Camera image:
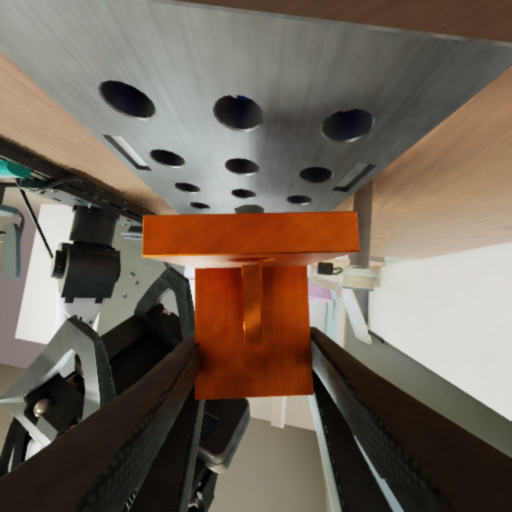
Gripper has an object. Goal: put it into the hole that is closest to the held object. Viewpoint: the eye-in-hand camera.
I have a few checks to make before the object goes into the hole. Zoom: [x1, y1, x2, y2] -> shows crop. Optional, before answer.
[120, 90, 360, 330]
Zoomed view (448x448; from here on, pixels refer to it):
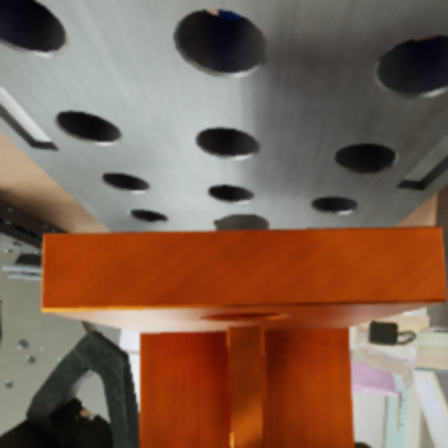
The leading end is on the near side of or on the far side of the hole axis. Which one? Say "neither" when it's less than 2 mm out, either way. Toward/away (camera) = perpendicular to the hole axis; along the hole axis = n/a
Far side
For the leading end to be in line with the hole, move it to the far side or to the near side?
Near side
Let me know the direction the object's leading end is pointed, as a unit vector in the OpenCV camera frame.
[-0.03, -0.99, 0.10]
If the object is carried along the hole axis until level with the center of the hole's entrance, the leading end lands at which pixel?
(248, 162)
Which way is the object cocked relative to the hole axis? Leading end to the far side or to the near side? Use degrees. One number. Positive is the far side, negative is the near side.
1
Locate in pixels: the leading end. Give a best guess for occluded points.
(242, 221)
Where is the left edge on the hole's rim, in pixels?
(197, 140)
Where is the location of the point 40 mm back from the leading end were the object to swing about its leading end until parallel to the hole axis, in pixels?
(219, 441)
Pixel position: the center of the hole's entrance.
(228, 144)
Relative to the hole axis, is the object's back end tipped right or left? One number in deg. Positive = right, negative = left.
7
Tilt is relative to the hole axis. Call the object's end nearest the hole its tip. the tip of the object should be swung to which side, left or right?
right
